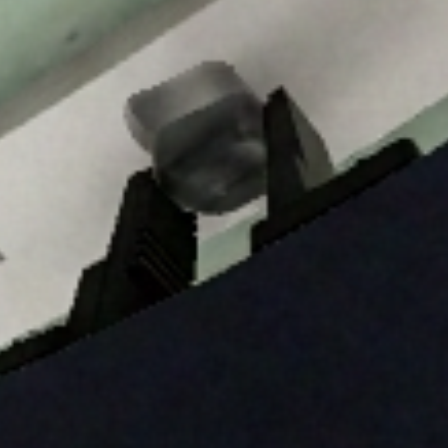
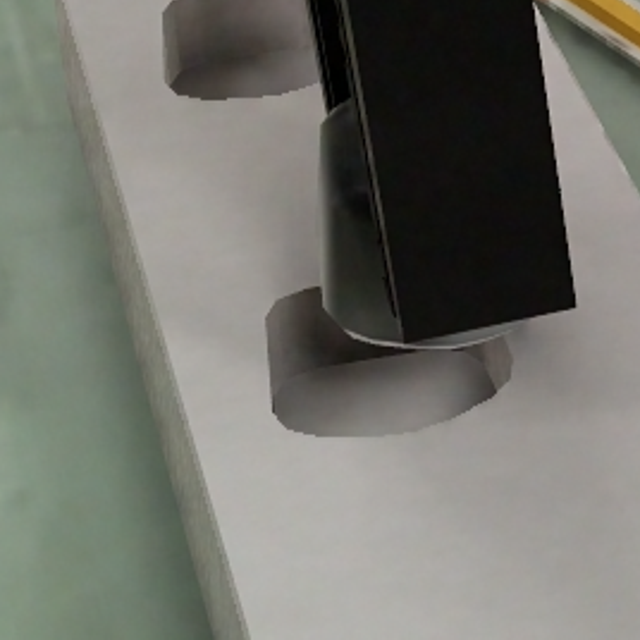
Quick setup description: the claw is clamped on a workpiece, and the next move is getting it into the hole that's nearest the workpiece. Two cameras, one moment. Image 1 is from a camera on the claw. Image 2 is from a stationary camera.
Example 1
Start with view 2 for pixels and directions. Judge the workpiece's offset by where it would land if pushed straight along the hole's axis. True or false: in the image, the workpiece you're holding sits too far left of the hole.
False
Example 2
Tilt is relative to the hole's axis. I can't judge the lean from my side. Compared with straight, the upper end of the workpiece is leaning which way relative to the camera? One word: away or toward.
away
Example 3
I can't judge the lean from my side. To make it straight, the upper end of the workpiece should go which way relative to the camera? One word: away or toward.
toward
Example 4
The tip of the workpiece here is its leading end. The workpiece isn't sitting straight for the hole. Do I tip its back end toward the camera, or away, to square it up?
Toward
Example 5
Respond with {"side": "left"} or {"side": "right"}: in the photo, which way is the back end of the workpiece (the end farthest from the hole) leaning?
{"side": "right"}
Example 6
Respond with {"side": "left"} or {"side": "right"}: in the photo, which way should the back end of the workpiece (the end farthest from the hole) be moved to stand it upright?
{"side": "left"}
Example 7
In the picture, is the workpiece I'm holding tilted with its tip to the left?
Yes
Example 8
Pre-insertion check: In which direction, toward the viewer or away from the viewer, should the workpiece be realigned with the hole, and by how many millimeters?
Toward the viewer, 3 mm
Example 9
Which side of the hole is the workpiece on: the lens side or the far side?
the far side
